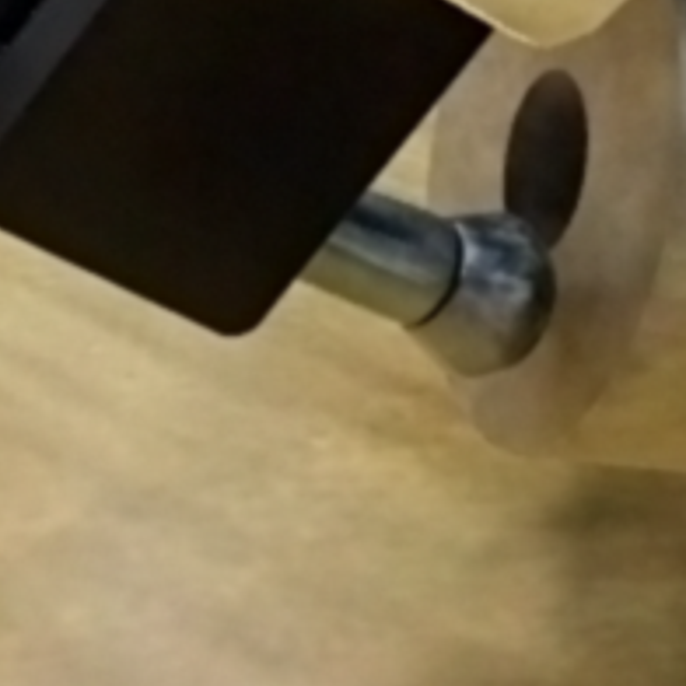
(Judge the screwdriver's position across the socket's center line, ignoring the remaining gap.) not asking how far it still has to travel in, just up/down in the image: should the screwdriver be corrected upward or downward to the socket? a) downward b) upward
b
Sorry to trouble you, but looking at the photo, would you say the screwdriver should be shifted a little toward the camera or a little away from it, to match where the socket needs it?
away
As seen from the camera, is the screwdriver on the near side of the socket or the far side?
near
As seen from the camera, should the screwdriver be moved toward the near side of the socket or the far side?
far
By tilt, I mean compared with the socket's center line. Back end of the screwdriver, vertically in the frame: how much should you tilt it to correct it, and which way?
12.5°, down
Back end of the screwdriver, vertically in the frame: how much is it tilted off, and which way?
12.5°, up
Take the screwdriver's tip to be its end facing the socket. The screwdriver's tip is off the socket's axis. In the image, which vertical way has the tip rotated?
Down
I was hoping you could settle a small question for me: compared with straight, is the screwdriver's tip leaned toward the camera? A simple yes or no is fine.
No
